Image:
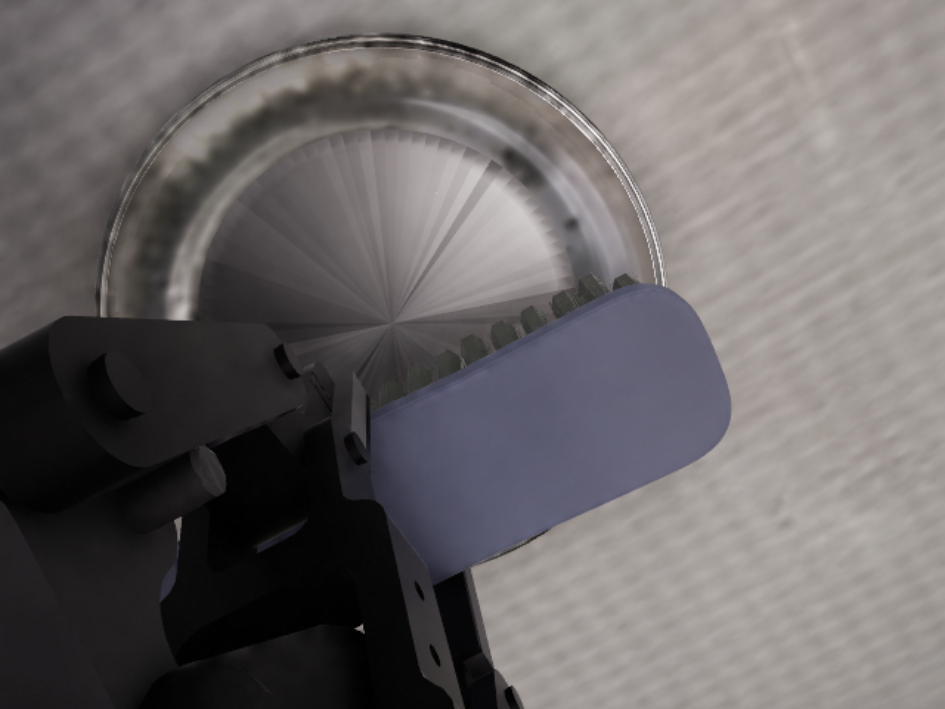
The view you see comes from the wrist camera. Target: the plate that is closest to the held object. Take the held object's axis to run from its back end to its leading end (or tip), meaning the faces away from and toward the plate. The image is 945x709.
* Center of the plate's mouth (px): (390, 339)
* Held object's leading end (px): (472, 405)
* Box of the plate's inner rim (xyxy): [107, 50, 657, 570]
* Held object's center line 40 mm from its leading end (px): (491, 492)
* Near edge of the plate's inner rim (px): (355, 47)
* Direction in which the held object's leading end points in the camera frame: [-0.09, -0.33, 0.94]
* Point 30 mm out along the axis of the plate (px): (389, 385)
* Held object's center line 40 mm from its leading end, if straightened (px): (491, 492)
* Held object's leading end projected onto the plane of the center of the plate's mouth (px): (467, 382)
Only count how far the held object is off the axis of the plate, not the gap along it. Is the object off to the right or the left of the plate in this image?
The right
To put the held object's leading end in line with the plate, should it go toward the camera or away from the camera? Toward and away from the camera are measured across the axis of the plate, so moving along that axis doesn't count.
Toward
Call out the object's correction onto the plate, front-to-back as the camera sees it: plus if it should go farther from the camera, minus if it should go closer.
-13.1 mm
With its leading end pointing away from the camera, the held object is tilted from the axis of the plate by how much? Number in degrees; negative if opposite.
0
